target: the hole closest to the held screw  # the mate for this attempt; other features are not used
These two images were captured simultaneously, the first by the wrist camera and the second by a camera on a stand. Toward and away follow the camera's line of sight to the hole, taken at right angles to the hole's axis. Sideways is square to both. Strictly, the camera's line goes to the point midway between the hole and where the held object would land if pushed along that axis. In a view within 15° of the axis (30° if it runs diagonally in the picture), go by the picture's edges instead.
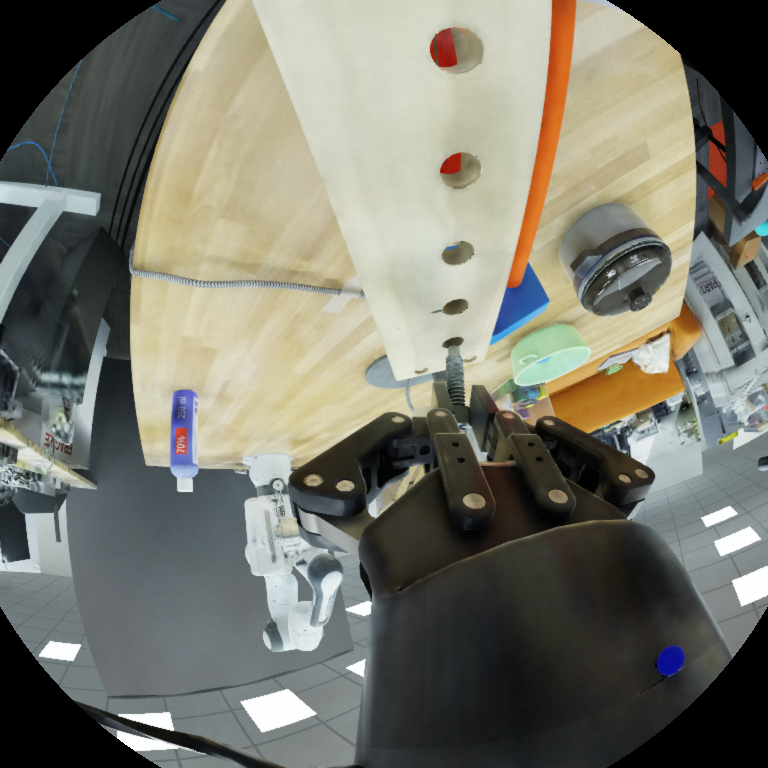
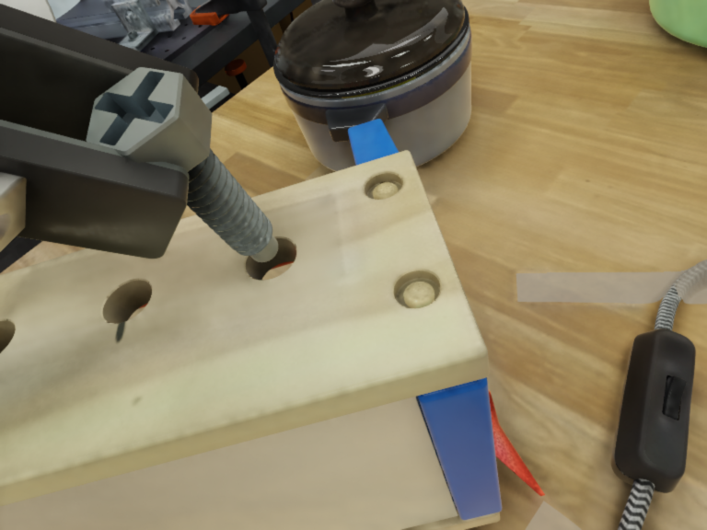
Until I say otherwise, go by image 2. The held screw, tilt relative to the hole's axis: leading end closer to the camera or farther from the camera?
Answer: Farther

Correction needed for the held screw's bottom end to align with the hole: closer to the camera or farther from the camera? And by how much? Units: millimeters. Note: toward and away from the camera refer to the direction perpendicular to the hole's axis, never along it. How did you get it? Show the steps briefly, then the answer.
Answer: Image 2: leading end at (265, 250), hole at (270, 257)
Image 1: leading end at (453, 348), hole at (453, 343)
Let g be the gap along the axis, d the offset away from image 2's camera, and s the offset to the right in image 2
s ≈ -0.1 mm
In image 2 it looks 2.3 mm out along the axis: 0.74 g + 0.68 d = 2.3
In image 1 it looks -0.5 mm across the axis (right is positive): 0.99 d + 0.14 s = -0.5
Solving: g = 3.6 mm, d = -0.5 mm
So: 0.5 mm farther

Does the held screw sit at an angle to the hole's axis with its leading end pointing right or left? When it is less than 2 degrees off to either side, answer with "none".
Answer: Right
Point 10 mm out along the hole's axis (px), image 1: (457, 356)
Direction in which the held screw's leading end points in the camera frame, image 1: [0.06, -0.91, 0.40]
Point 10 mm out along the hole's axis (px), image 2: (255, 231)
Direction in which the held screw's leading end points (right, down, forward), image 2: [0.27, 0.43, 0.86]
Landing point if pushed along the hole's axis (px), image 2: (270, 259)
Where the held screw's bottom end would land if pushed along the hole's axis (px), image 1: (452, 343)
